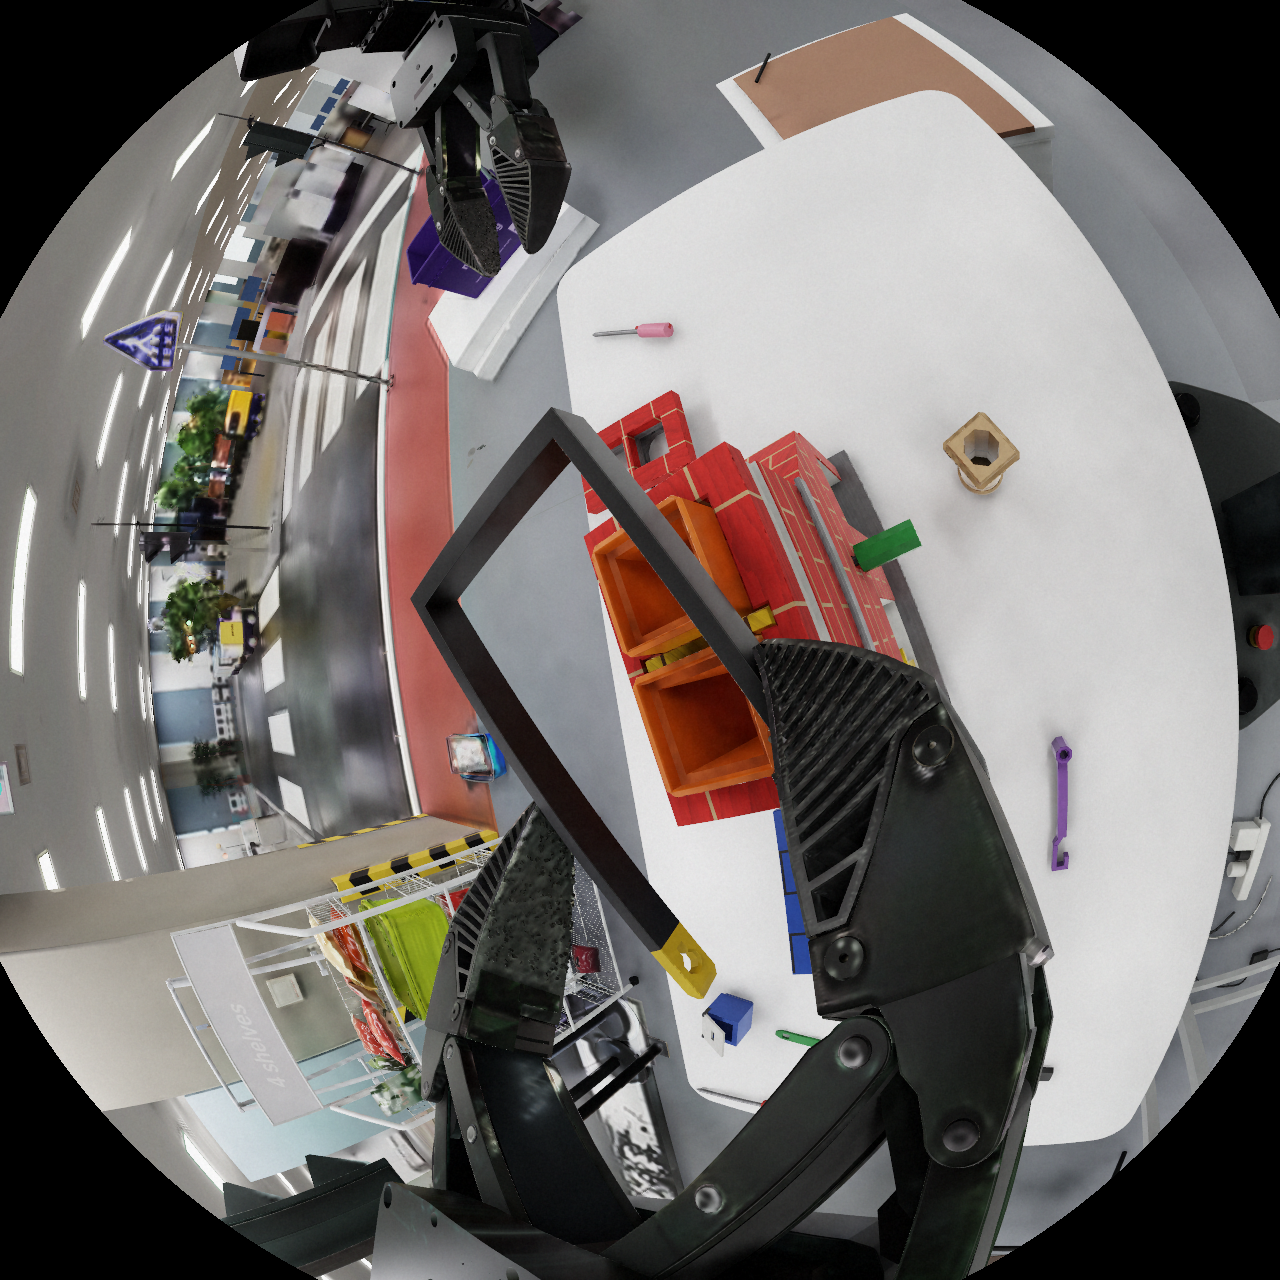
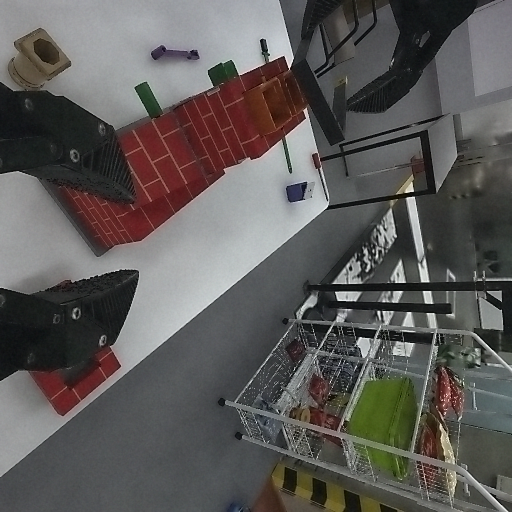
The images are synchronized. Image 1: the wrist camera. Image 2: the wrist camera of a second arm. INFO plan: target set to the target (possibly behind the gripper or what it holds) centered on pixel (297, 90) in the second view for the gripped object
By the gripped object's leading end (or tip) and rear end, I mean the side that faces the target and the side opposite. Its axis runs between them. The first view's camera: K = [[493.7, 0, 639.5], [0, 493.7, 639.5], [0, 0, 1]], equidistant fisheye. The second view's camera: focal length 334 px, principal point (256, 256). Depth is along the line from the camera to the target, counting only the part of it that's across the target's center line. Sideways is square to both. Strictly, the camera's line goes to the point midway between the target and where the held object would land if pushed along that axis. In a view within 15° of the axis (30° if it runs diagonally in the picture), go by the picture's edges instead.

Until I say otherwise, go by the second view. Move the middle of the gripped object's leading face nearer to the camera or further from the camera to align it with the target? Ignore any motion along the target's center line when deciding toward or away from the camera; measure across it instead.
further
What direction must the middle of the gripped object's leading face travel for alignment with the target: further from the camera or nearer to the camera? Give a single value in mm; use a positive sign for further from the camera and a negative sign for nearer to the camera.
0.8
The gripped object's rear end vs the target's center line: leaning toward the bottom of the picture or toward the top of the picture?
up
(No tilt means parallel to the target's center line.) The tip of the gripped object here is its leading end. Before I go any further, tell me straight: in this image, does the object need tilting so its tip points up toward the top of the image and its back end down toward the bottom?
Yes
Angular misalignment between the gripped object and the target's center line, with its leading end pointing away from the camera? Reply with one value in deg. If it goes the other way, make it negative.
-10.6
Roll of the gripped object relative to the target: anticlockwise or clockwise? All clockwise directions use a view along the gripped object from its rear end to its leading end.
anticlockwise
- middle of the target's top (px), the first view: (699, 724)
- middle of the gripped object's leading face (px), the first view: (656, 738)
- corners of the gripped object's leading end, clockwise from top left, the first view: (583, 416), (930, 901), (710, 973), (442, 593)
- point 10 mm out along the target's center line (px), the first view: (681, 731)
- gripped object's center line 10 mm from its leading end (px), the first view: (638, 752)
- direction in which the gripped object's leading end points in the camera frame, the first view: [0.46, -0.19, 0.87]
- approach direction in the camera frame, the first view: [0.61, -0.05, 0.79]
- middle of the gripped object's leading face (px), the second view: (318, 78)
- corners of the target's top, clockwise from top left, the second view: (281, 73), (298, 64), (311, 104), (296, 115)
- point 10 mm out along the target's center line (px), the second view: (305, 86)
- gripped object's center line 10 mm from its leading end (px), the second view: (327, 72)
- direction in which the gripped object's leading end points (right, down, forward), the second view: [-0.81, 0.26, 0.52]
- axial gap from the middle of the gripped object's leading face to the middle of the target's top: 25.7 mm
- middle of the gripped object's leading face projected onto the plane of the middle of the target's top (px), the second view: (296, 87)
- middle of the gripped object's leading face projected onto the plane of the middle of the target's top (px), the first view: (705, 720)
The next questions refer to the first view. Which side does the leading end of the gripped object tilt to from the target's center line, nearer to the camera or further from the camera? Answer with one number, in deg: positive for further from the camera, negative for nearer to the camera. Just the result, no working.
5.7
